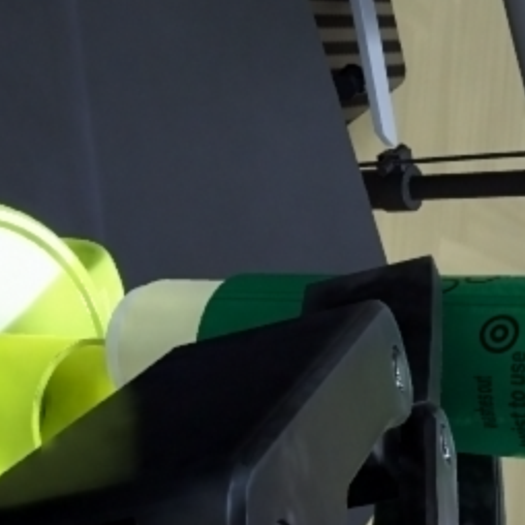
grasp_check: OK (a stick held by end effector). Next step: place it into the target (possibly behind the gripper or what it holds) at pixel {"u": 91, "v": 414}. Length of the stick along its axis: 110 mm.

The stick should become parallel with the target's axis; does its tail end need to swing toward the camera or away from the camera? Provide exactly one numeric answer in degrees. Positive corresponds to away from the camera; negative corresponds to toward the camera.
0
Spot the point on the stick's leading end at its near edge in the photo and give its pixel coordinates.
(102, 341)
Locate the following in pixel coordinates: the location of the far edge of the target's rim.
(139, 416)
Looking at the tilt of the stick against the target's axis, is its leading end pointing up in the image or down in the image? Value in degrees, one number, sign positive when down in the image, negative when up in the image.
0
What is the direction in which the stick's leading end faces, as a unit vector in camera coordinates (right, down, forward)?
[-0.85, -0.04, 0.52]
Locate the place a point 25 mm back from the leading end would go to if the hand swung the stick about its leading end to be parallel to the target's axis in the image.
(244, 351)
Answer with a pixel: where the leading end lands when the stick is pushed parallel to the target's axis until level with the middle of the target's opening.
(125, 345)
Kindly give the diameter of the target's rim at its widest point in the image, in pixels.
140
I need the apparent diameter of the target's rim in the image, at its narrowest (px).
100
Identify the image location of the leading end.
(146, 346)
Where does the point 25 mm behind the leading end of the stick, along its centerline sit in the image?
(245, 351)
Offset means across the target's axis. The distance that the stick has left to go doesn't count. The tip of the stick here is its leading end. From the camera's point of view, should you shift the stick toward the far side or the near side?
The near side
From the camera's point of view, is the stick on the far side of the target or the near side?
The far side
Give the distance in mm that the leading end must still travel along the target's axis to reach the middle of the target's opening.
5.5 mm
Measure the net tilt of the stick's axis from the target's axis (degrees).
0
